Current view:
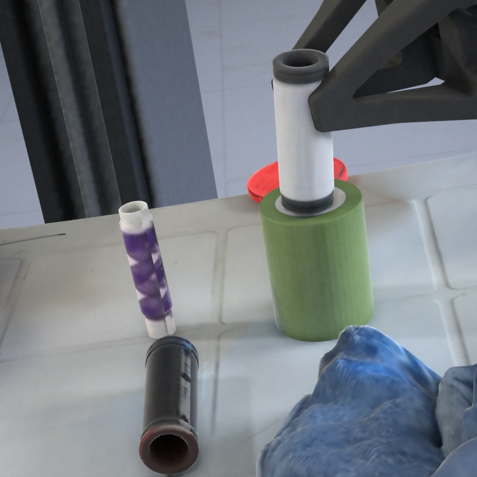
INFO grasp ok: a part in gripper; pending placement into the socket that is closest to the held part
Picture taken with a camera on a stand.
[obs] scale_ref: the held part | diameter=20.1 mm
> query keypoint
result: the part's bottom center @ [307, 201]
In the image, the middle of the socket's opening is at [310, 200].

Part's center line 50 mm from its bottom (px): [301, 77]
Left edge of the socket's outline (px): [280, 203]
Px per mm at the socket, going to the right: 2.6
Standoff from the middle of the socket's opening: 2.0 mm
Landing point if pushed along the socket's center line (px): [308, 206]
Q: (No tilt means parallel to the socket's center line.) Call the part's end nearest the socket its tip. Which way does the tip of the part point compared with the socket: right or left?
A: Left
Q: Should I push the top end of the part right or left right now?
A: Left
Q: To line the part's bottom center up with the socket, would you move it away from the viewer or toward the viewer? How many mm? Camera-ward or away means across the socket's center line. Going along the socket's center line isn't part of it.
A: Away, 5.5 mm
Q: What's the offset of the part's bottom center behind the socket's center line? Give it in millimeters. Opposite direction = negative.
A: -5.5
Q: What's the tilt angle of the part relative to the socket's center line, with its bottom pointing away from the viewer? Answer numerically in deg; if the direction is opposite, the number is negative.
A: 3.8
